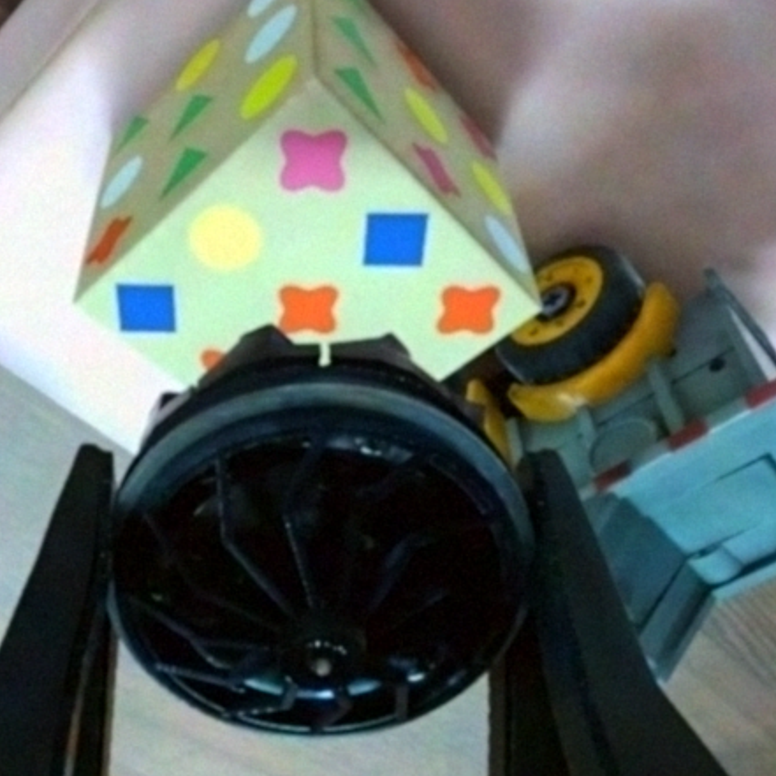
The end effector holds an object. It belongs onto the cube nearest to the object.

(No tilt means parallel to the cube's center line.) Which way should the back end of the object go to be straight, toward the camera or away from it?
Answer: Away from the camera, by 13°.
